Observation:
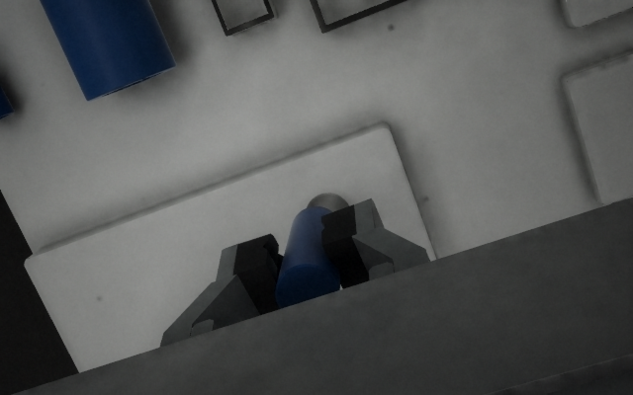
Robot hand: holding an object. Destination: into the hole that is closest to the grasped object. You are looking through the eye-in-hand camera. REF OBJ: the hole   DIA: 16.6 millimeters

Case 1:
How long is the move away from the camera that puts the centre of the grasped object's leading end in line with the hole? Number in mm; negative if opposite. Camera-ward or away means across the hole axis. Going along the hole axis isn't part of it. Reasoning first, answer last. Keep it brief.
Leading end at (316, 229), hole at (328, 215)
Gap along the axis ≈ 35.0 mm
Pushed straight in, it lands at (321, 201)
Its miss has a component of 13.0 px nearer to the camera
Scale that way ≈ 2.59 px/mm
Offset = 13.0 / 2.59 = 5.0 mm
Answer: +5.0

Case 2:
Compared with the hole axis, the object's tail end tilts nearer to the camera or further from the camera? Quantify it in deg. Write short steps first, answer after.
Leading end at (316, 229)
30 mm back along its center line: (311, 265)
If it were straight, that would be at (311, 262)
The difference has a component of 2.6 px further from the camera
At about 3.39 px/mm, that's 2.6 / 3.39 = 0.8 mm
Its tail end leans asin(0.8 / 30) = 2° that way, so its leading end points nearer to the camera
Answer: further, 2°

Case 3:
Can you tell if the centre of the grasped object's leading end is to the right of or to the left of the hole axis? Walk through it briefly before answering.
Leading end at (316, 229), hole at (328, 215)
Gap along the axis ≈ 35.0 mm
Pushed straight in, it lands at (321, 201)
Its miss has a component of 9.0 px to the left
Scale that way ≈ 2.7 px/mm
Offset = 9.0 / 2.7 = 3.3 mm
Answer: left
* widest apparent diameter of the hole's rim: 45 px
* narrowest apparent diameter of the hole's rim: 43 px
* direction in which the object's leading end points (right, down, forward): [0.05, -0.28, 0.96]
